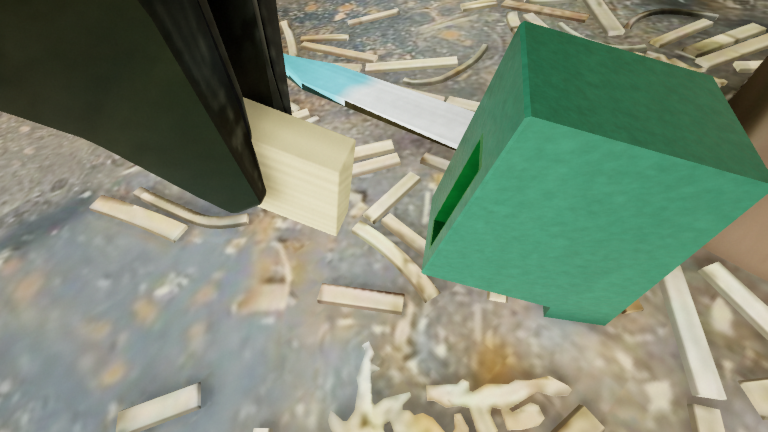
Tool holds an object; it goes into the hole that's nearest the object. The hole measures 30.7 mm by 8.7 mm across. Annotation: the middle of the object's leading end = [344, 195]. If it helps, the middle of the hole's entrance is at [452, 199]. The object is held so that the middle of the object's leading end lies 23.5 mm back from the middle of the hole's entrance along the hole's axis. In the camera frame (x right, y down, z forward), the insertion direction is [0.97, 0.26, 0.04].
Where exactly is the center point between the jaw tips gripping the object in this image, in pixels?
[284, 171]

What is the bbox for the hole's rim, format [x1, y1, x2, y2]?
[430, 138, 480, 246]

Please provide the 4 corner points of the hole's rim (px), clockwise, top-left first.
[480, 138], [478, 170], [430, 246], [434, 219]

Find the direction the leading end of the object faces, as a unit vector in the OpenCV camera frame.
[0.93, 0.36, -0.01]

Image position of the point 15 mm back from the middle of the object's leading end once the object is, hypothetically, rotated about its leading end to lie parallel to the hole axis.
[276, 177]

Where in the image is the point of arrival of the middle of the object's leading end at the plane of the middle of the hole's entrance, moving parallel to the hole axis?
[450, 224]

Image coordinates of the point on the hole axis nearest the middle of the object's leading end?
[352, 172]

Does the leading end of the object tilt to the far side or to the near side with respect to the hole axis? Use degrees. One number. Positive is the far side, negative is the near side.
-3

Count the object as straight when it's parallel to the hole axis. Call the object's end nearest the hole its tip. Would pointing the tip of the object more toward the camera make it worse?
Yes

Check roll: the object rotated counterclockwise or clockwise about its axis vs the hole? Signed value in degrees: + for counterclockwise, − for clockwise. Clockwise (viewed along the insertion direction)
-8

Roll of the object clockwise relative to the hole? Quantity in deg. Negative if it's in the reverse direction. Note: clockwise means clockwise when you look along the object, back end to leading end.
8

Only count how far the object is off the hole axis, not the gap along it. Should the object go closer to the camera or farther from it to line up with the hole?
Farther

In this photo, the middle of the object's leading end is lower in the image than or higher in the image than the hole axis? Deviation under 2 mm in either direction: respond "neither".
lower

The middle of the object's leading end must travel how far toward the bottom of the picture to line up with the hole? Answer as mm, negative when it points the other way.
-5.4

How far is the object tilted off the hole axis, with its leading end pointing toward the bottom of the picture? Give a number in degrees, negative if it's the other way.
6

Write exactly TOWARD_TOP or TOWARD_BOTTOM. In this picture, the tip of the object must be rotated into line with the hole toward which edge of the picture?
TOWARD_TOP

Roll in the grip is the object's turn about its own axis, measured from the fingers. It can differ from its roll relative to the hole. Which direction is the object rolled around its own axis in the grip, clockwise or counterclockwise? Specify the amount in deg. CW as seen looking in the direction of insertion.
clockwise, 7 degrees
